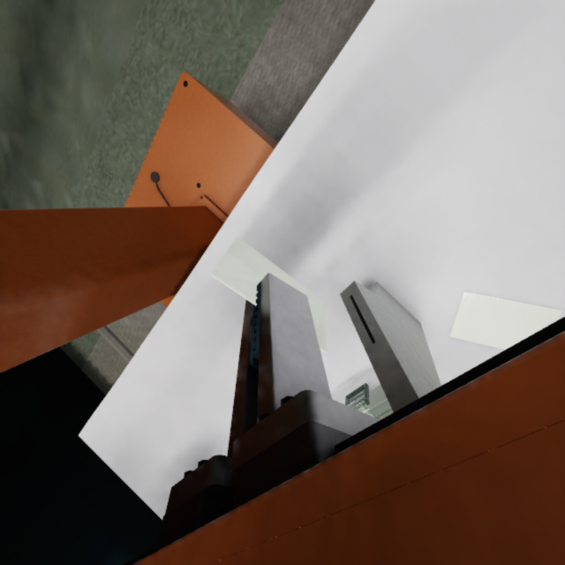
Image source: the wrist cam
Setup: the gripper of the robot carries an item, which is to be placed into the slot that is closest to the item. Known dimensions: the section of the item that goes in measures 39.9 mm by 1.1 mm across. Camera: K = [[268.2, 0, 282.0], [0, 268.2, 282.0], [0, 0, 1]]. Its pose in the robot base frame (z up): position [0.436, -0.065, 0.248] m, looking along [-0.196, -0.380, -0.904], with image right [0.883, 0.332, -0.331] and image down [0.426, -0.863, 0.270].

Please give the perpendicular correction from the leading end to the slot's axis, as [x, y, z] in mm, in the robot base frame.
[-7.7, 8.5, -14.9]
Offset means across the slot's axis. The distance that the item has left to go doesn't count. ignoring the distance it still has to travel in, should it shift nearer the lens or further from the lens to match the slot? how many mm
further from the lens, 13.0 mm
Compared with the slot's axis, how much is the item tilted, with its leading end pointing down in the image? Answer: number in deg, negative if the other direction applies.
8
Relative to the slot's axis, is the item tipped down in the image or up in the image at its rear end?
up
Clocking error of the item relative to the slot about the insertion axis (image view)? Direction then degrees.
CW 3 deg
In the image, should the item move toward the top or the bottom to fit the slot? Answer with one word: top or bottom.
top
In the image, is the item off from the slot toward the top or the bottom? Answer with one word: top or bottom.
bottom
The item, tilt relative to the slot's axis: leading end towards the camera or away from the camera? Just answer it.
towards
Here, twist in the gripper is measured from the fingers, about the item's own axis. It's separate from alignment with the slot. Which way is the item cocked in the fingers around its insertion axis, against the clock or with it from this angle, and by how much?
With the clock, 2°
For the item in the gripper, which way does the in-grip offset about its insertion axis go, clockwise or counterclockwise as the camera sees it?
clockwise
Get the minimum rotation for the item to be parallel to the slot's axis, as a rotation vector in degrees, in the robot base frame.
[6, 14, 0]
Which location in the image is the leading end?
[325, 325]
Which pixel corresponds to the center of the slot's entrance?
[361, 317]
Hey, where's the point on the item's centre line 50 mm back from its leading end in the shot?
[247, 268]
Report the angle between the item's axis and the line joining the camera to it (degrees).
64 degrees
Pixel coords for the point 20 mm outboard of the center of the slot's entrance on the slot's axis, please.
[339, 304]
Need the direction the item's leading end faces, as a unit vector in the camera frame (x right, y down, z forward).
[0.78, 0.58, 0.24]
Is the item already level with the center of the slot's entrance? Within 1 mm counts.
no
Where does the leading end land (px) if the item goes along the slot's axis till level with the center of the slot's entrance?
[365, 345]
